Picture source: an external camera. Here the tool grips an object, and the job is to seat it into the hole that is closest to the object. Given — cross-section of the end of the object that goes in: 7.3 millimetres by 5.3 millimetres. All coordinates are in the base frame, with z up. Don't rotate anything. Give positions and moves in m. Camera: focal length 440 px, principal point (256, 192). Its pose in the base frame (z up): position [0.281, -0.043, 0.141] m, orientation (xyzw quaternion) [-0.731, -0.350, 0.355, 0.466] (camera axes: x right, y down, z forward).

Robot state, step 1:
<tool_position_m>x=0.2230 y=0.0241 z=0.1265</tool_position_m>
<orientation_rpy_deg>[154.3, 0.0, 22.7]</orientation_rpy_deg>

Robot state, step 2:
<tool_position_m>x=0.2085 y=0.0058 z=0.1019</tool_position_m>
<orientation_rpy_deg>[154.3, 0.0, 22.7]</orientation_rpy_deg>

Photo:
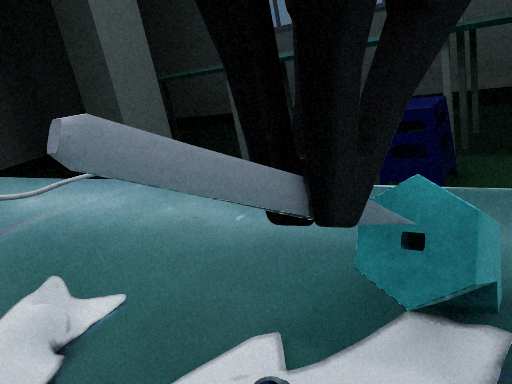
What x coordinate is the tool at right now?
0.2085 m

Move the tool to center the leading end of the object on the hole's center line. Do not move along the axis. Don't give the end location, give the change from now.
x=0.0000 y=-0.0027 z=-0.0043

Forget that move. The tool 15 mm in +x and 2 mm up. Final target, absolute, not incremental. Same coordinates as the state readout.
x=0.2235 y=0.0058 z=0.1039
